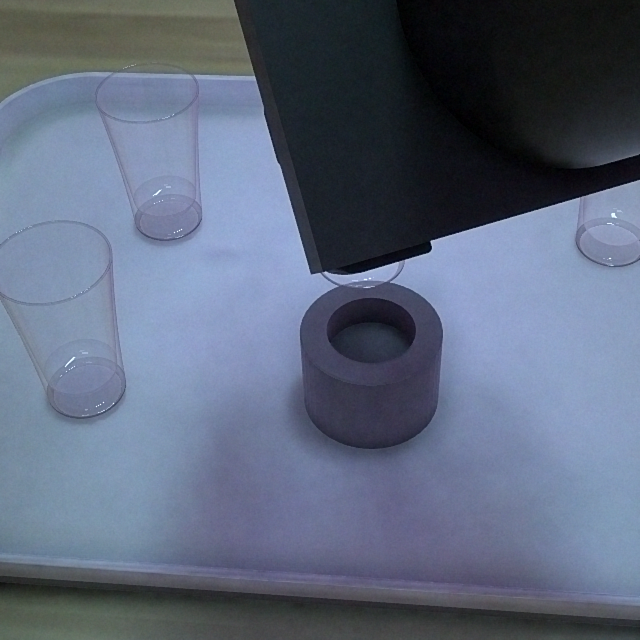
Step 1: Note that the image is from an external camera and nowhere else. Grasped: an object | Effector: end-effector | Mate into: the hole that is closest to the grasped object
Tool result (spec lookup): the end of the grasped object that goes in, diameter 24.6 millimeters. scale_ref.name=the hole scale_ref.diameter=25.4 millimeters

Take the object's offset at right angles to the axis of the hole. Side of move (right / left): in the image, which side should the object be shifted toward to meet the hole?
Right
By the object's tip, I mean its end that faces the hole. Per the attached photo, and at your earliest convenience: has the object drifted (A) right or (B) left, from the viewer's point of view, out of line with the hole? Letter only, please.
B
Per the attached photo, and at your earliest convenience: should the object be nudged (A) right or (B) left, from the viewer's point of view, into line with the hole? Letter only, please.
A
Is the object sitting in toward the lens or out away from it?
in
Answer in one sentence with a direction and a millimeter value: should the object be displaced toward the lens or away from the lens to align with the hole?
It should be displaced 0.6 mm away from the lens.
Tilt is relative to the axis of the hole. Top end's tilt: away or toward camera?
away
